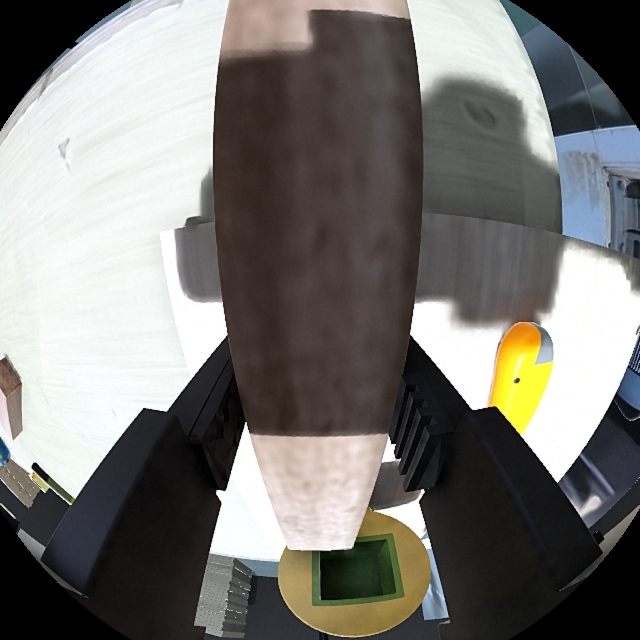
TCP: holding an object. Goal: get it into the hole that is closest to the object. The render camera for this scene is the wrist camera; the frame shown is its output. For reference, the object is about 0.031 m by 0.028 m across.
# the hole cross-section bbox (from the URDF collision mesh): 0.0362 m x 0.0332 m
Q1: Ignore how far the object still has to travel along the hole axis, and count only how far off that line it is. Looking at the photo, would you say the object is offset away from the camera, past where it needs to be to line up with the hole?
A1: Yes
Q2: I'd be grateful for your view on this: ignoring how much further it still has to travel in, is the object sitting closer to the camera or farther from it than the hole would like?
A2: farther
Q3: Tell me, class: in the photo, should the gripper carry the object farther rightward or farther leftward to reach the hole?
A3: It should carry it farther rightward.
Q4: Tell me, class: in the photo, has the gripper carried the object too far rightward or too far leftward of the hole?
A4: It has carried it too far leftward.
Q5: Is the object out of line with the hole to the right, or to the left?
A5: left
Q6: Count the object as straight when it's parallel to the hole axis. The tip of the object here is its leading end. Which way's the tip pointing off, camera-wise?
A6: Away from the camera.
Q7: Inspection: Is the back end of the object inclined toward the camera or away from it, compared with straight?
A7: The back end is inclined 2° toward the camera.
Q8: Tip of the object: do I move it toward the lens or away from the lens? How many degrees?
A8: Toward the lens, 2°
